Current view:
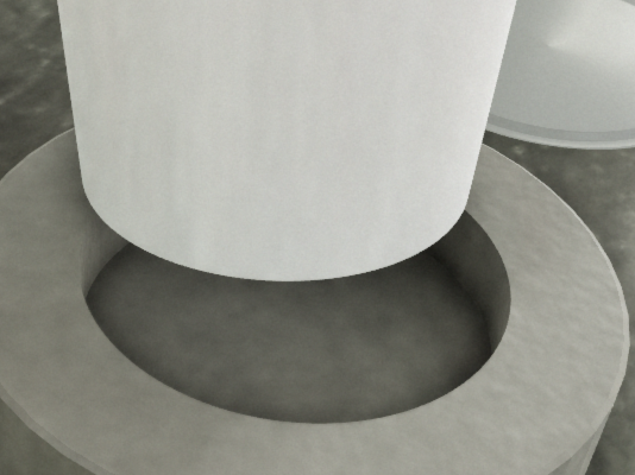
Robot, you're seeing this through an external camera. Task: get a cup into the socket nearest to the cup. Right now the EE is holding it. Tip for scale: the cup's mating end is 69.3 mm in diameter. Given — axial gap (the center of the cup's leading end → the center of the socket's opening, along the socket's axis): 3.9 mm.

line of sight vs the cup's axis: 60 degrees
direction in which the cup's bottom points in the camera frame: [-0.02, 0.79, 0.61]
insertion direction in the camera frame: [-0.07, 0.73, 0.68]

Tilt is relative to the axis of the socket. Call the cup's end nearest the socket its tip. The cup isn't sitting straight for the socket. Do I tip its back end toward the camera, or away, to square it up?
Toward

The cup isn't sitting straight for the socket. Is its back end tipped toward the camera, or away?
Away

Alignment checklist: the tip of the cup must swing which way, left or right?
left

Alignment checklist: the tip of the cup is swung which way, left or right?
right

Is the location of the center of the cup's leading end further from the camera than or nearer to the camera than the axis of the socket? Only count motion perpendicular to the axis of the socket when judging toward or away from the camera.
further
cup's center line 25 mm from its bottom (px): (281, 40)
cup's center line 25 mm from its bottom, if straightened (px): (289, 48)
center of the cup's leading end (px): (274, 174)

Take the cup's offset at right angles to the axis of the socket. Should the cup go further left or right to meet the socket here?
right
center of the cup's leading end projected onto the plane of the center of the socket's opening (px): (272, 191)
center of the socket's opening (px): (295, 264)
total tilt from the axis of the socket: 6 degrees
